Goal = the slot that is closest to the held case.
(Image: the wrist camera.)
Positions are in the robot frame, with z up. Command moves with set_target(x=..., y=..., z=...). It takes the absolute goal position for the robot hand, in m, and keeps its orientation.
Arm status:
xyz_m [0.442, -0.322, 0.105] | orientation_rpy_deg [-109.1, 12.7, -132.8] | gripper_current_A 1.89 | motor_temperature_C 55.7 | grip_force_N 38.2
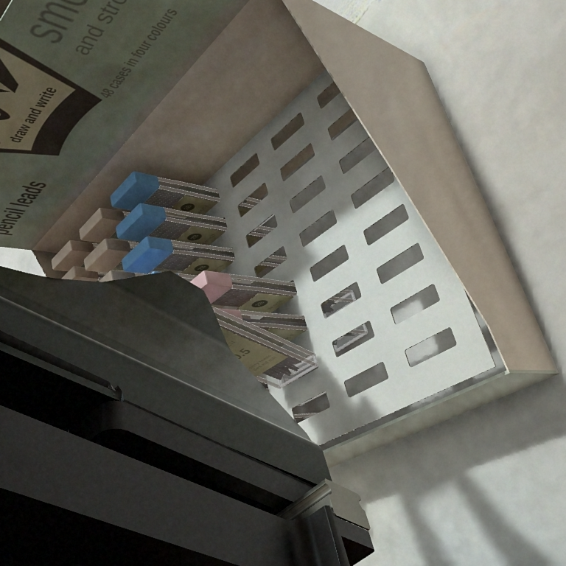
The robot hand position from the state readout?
[0.442, -0.322, 0.105]

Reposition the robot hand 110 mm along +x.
set_target(x=0.552, y=-0.322, z=0.105)

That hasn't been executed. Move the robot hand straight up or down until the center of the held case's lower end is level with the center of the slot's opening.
set_target(x=0.442, y=-0.322, z=0.102)
